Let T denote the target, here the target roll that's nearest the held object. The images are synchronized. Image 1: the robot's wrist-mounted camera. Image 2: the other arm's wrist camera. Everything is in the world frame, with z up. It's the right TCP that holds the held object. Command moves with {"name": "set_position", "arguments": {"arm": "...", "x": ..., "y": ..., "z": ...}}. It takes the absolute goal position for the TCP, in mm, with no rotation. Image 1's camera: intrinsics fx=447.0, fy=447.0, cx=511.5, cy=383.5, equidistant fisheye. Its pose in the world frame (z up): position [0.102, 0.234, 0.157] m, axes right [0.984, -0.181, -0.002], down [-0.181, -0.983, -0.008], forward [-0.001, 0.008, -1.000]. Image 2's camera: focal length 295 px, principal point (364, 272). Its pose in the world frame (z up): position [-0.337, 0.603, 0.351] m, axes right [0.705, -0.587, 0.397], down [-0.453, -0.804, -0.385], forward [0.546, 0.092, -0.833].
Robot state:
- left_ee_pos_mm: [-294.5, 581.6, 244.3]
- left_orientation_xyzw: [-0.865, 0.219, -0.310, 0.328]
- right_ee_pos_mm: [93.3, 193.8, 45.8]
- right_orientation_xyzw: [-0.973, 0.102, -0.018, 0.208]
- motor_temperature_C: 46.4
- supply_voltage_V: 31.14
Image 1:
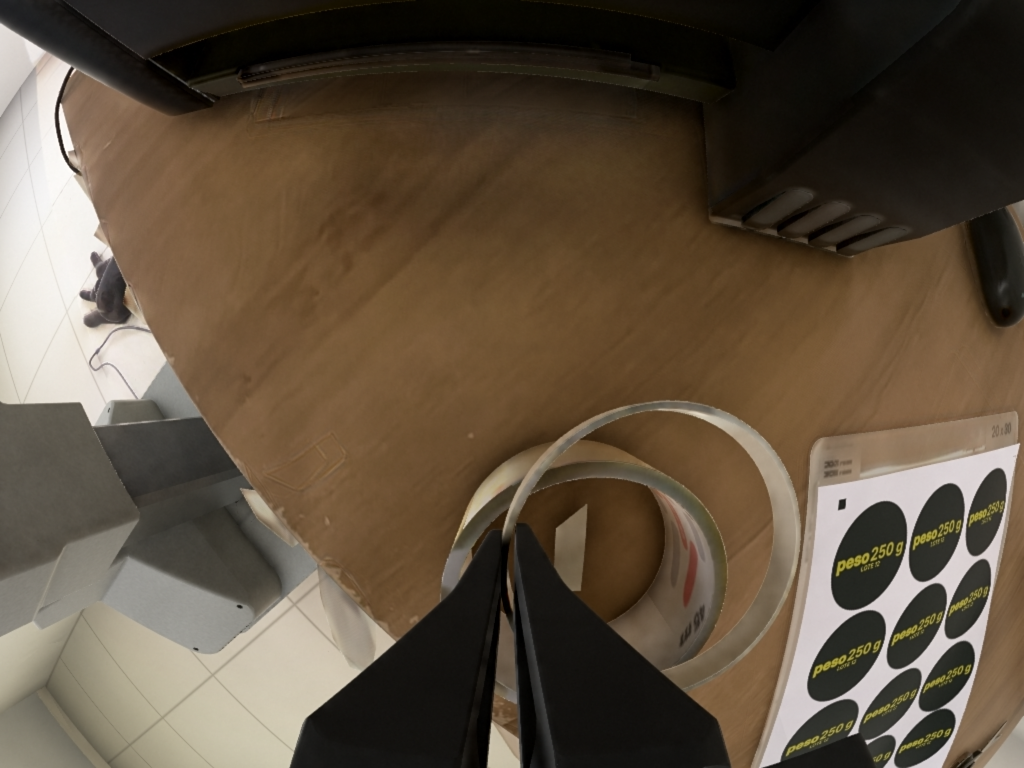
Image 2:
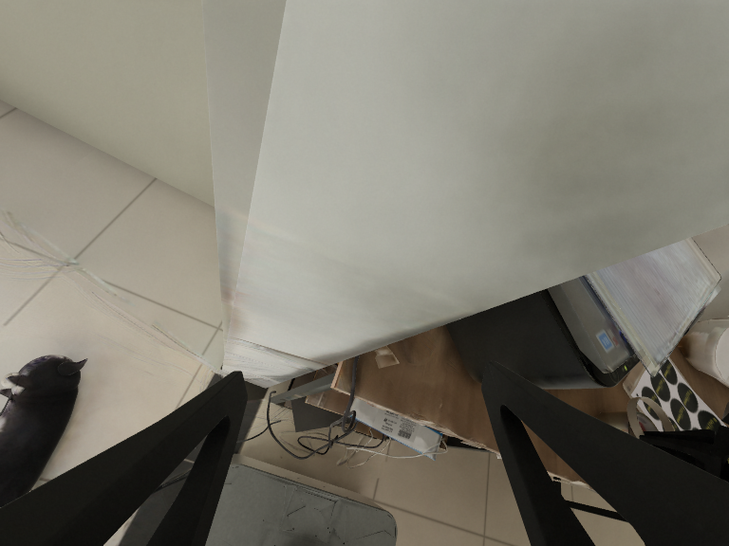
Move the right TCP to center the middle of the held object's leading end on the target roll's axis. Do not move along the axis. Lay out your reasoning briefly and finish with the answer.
Now at [93.3, 193.8, 45.8]
Move by [-18.9, -14.9, 0.0]
x: 93.3 - 18.9 = 74.4
y: 193.8 - 14.9 = 178.9
z: 45.8 + 0.0 = 45.8
Final answer: {"name": "set_position", "arguments": {"arm": "right", "x": 74.4, "y": 178.9, "z": 45.8}}
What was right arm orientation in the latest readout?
[-0.973, 0.102, -0.018, 0.208]
